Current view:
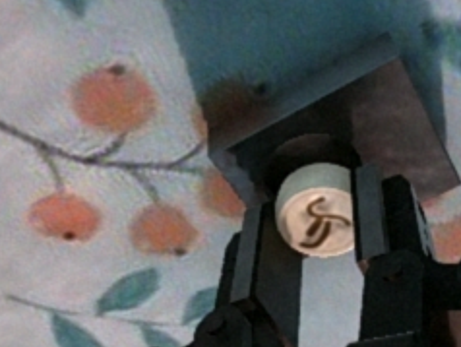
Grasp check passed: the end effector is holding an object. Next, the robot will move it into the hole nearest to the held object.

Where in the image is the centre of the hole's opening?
x=313, y=177
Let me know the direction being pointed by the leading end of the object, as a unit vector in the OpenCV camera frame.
[0.07, -0.61, 0.79]
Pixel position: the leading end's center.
x=322, y=199
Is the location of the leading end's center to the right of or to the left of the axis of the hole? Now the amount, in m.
right, 0.0013 m
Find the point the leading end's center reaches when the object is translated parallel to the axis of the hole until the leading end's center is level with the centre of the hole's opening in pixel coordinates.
x=320, y=190
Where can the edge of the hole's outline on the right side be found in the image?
x=363, y=166
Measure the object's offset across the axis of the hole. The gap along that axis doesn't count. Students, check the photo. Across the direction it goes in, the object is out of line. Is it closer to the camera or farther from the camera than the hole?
Farther
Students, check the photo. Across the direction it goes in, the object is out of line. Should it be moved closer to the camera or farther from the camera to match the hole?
Closer
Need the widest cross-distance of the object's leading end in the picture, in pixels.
90 px
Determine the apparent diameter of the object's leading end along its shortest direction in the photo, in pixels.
72 px
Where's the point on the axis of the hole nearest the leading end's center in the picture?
x=314, y=185
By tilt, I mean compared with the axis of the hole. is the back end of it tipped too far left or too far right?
left
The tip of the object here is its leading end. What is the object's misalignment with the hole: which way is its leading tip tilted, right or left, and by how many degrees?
Right, 8 degrees
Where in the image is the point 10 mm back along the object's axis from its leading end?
x=322, y=222
